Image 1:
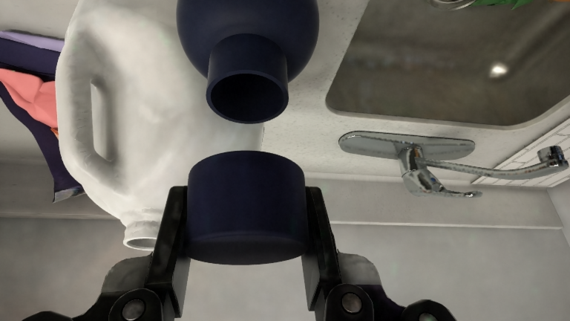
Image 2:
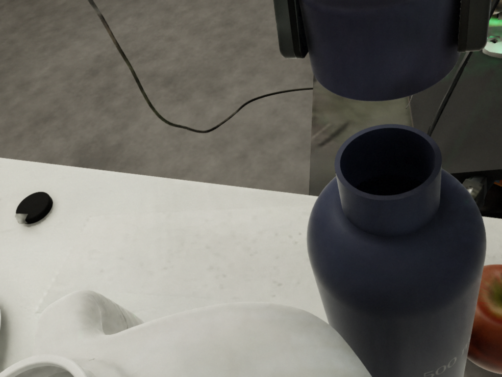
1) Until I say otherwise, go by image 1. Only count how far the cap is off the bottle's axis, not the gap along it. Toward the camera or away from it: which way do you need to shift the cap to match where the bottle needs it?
Away
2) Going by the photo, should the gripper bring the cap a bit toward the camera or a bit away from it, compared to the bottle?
A bit away from the camera, 4.1 mm.
